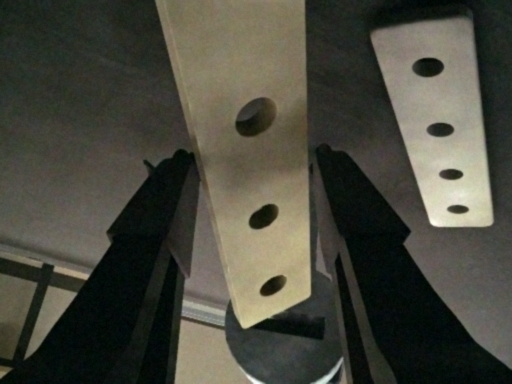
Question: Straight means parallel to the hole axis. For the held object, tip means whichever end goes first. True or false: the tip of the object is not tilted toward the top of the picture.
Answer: True
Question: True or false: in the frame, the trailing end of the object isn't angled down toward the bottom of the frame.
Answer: True
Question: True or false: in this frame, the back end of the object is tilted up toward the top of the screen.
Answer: True
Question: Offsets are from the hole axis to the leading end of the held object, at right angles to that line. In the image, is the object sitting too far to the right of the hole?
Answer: No
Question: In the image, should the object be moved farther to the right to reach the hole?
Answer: Yes
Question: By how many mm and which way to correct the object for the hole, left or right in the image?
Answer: 4 mm right
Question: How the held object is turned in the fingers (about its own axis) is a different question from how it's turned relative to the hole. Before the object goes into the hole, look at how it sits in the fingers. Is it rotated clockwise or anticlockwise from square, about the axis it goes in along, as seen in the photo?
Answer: It's rotated anticlockwise from square.
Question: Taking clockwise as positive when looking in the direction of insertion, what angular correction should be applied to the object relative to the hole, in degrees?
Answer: 39°
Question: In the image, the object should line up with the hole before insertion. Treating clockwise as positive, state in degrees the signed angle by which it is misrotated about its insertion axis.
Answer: -39°
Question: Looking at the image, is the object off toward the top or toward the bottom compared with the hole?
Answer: It's off toward the bottom of the image.
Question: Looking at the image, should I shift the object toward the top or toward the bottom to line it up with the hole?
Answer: Shift it toward the top of the image.
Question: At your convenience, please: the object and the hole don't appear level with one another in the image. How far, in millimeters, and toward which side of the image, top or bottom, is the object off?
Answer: Toward the bottom, 1 mm
